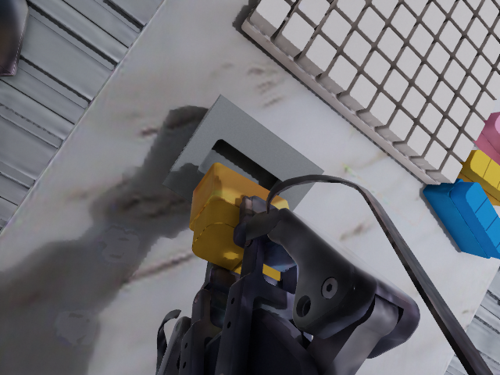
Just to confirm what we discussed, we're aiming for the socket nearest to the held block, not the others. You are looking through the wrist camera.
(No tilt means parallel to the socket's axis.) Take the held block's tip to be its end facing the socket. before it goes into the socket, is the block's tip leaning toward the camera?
yes

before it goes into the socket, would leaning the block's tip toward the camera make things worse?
yes

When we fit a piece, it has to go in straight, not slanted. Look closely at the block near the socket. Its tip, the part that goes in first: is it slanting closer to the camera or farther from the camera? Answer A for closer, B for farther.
A

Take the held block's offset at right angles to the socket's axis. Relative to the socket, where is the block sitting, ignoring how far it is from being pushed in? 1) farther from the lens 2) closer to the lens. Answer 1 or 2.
1

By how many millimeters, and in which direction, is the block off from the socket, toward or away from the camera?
7.5 mm away from the camera

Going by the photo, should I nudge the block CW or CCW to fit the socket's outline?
Nudge it 2° CW.

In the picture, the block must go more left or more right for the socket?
More right
